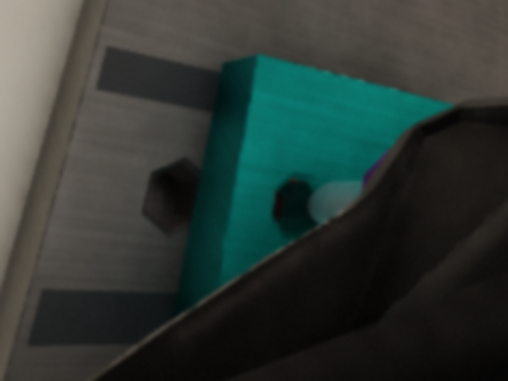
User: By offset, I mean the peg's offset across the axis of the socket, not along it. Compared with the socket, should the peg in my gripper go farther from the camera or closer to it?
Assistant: It should go closer to the camera.
